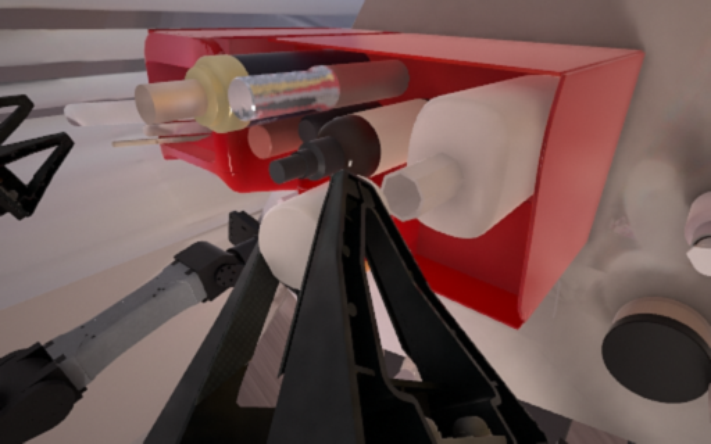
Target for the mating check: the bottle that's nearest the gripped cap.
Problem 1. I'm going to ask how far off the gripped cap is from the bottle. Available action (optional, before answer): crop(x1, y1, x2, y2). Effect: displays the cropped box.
crop(210, 60, 480, 330)
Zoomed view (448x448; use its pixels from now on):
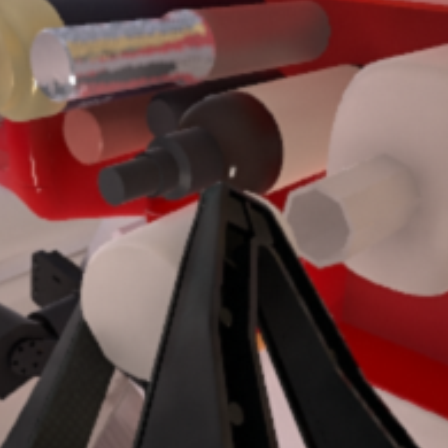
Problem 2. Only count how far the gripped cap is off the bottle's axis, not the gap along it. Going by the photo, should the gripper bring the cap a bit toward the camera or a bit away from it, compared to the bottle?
A bit away from the camera, 1.5 mm.
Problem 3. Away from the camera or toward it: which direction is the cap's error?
Toward the camera.
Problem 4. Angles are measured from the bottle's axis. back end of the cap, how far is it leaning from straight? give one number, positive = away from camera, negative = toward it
-13°
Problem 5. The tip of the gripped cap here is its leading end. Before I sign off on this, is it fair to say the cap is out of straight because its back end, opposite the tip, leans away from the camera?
No
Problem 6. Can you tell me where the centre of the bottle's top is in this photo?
(316, 225)
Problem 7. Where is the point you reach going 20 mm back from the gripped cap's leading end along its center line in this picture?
(189, 283)
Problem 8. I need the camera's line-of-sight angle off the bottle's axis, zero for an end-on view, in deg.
39
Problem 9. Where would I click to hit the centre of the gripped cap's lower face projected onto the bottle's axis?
(240, 264)
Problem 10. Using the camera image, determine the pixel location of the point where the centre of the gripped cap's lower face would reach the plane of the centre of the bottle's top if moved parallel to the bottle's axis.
(317, 214)
